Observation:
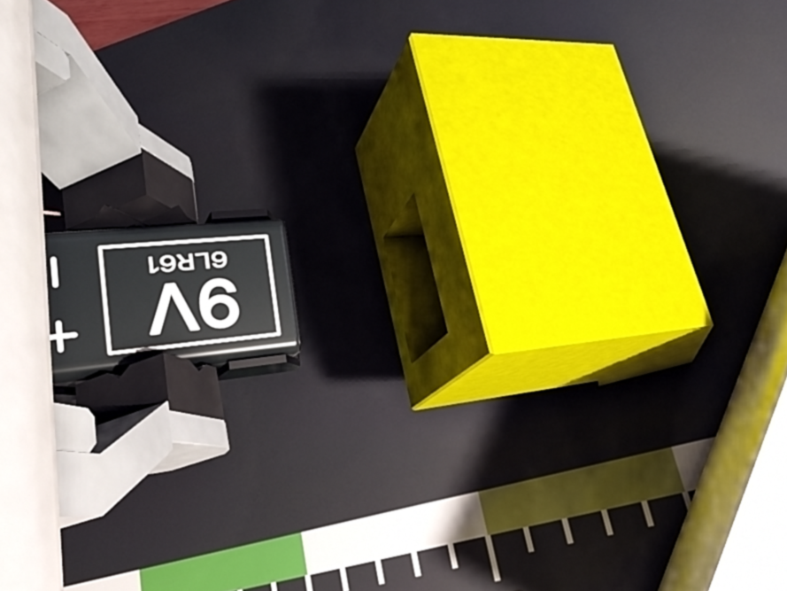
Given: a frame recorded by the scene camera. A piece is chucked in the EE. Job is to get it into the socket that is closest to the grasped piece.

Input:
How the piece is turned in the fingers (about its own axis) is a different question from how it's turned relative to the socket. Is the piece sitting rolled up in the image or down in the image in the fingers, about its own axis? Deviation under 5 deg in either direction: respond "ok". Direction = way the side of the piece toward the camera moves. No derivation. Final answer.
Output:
Down

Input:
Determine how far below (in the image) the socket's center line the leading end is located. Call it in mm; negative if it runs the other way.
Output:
0

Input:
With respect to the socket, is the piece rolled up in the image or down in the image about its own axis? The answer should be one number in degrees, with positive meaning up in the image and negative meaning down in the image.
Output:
-9

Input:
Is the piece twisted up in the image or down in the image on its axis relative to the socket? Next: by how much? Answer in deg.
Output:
Down, 9 deg

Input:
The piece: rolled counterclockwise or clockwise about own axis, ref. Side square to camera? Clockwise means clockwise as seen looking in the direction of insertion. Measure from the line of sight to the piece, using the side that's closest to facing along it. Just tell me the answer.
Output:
Counterclockwise

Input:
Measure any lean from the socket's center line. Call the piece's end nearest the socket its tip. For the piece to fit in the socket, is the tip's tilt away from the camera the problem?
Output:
No
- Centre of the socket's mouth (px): [412, 280]
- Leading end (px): [292, 293]
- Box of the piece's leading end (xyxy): [276, 219, 308, 370]
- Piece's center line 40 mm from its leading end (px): [69, 314]
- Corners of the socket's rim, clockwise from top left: [414, 192], [447, 332], [411, 364], [383, 237]
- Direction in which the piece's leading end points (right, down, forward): [0.93, -0.09, 0.35]
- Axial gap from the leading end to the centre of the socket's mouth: 26 mm
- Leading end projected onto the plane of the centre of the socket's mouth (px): [413, 282]
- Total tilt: 3 deg
